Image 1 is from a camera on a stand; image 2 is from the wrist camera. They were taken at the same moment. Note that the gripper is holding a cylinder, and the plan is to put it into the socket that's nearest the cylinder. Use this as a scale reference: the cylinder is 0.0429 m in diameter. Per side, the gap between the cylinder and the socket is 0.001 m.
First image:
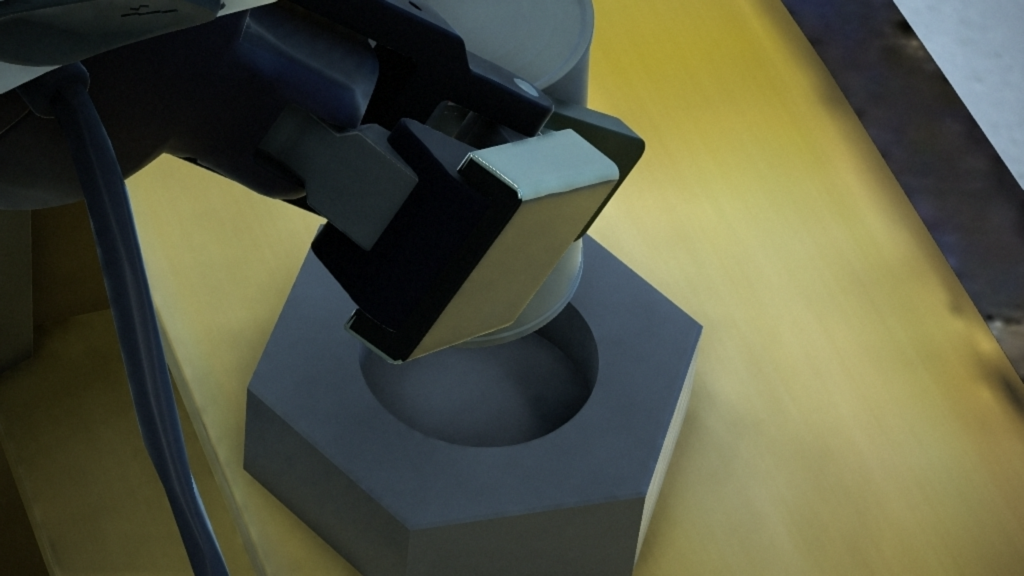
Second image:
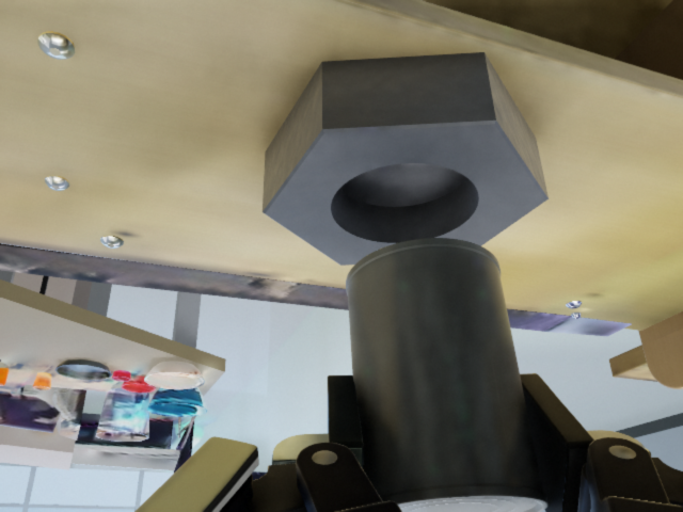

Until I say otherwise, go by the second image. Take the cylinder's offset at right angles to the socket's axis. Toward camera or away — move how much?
3 mm away from the camera.
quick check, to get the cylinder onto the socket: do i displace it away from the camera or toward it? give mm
away from the camera, 3 mm
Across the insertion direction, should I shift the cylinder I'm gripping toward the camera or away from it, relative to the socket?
I should shift it away from the camera.
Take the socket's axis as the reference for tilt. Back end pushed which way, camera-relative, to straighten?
Away from the camera.
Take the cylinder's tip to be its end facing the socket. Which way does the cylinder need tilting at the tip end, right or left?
Right
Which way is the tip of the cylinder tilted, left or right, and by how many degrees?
Left, 2.0 degrees
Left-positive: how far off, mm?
-3 mm
